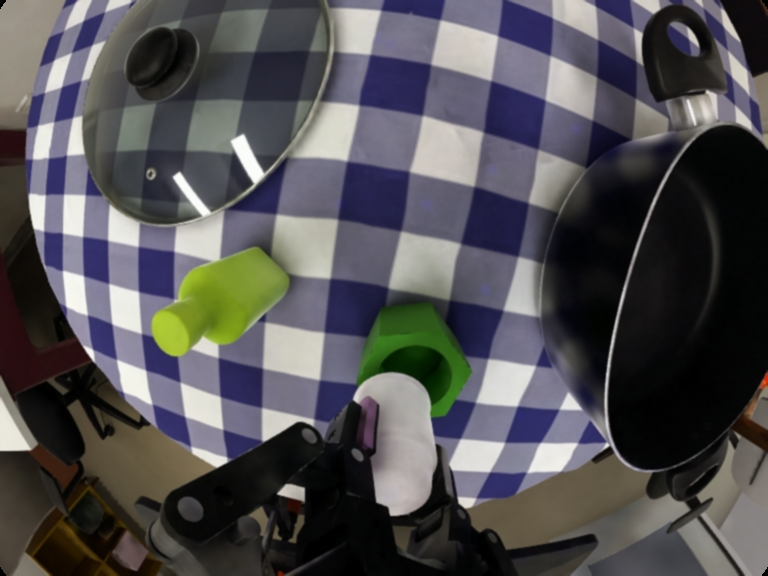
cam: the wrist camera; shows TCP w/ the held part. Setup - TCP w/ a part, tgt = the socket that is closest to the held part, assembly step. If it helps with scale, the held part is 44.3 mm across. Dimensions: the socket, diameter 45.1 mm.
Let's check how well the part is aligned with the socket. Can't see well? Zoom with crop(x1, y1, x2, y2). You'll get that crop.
crop(230, 260, 500, 530)
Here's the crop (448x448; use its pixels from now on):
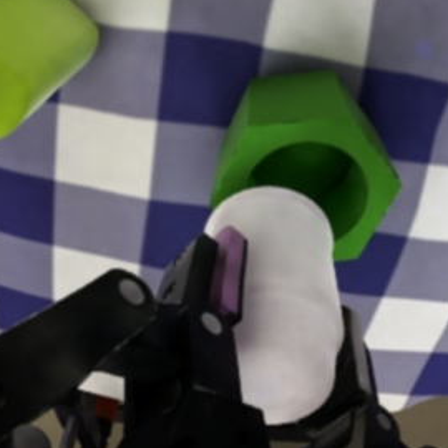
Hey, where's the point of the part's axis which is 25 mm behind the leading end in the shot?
(268, 285)
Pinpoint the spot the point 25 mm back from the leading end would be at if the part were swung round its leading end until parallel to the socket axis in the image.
(268, 289)
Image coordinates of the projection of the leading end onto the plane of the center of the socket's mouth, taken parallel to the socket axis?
(267, 220)
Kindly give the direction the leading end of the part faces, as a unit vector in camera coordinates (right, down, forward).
[0.01, -0.18, 0.98]
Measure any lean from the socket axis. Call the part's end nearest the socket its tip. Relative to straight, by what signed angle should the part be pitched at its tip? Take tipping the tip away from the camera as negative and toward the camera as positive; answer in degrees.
+4.2°
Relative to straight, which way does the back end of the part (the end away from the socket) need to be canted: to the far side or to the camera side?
Far side
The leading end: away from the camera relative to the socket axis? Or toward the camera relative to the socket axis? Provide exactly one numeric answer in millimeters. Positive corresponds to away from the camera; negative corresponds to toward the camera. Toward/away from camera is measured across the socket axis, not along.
8
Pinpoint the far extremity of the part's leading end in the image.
(272, 294)
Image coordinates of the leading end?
(267, 243)
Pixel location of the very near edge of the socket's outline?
(303, 141)
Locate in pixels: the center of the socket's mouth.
(306, 198)
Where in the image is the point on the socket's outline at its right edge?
(368, 192)
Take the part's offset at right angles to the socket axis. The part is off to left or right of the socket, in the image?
Left
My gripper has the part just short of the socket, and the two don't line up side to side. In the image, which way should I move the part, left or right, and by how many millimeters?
Right, 14 mm
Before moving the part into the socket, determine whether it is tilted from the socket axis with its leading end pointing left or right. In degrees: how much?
0.5 deg left
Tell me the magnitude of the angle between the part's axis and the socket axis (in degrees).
4.2
